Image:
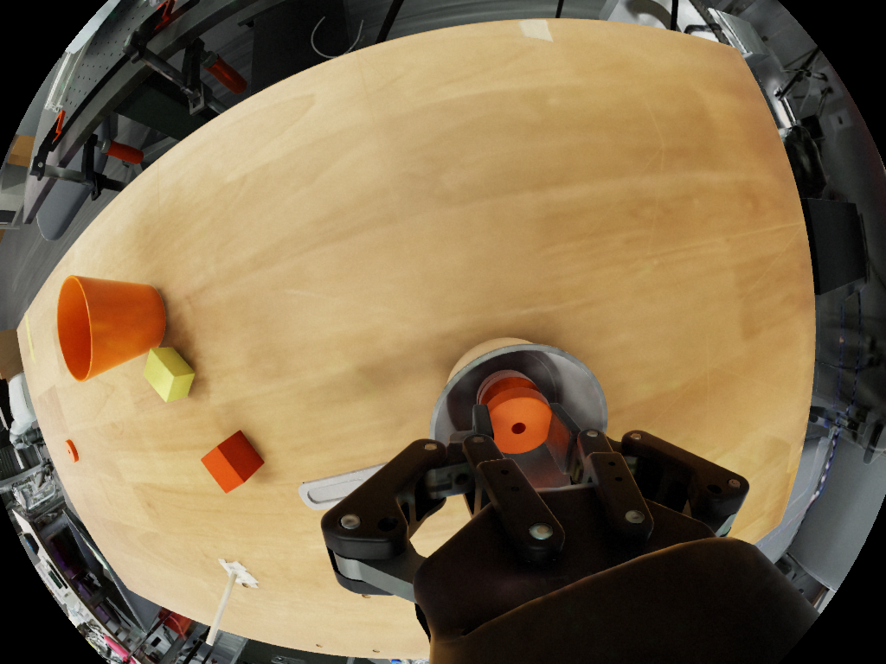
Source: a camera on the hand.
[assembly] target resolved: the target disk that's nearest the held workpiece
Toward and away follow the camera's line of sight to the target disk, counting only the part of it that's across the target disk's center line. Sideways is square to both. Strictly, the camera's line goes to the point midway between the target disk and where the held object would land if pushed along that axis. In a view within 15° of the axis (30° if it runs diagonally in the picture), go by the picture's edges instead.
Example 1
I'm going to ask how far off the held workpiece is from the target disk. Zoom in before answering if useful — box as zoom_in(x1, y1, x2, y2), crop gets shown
zoom_in(440, 350, 570, 480)
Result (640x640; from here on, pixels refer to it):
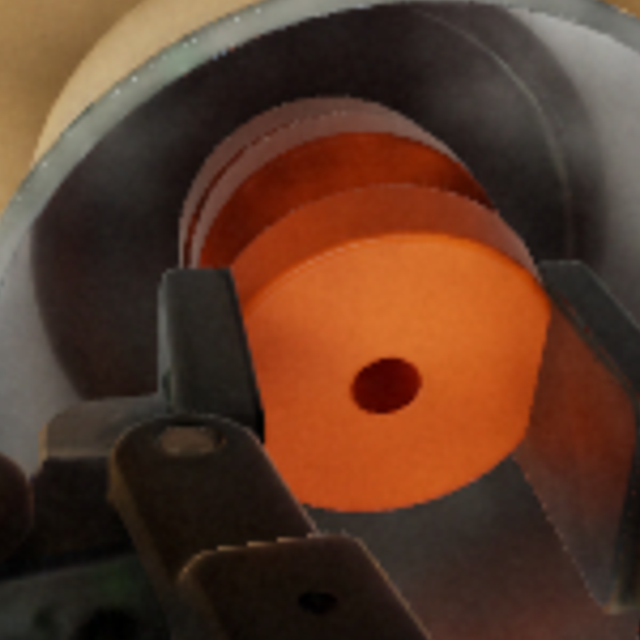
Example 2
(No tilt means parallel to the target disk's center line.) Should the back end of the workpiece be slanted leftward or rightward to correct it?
It should be slanted rightward.
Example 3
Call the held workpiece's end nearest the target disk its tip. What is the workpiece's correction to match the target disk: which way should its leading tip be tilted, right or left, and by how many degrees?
Left, 6 degrees
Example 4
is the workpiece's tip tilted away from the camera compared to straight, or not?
no
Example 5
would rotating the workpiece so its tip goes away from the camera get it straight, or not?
yes
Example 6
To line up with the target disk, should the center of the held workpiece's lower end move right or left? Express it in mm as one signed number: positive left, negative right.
0.0
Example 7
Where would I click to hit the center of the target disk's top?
[355, 287]
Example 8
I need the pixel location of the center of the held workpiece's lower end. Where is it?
[373, 327]
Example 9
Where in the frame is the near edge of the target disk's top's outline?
[290, 149]
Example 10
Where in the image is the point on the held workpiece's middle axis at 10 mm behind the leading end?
[389, 384]
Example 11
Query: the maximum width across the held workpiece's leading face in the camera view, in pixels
342 px
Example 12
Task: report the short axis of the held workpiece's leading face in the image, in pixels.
267 px
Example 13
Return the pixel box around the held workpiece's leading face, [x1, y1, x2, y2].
[203, 181, 539, 456]
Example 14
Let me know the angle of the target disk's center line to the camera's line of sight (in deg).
23°
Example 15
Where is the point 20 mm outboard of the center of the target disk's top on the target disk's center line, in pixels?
[387, 356]
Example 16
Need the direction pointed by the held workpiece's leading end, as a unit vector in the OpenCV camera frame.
[0.03, -0.36, 0.93]
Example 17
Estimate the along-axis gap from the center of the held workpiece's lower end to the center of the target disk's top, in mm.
12.4 mm
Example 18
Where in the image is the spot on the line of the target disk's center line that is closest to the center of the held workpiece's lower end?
[374, 328]
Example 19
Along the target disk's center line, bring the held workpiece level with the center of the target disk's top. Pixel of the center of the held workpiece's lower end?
[354, 286]
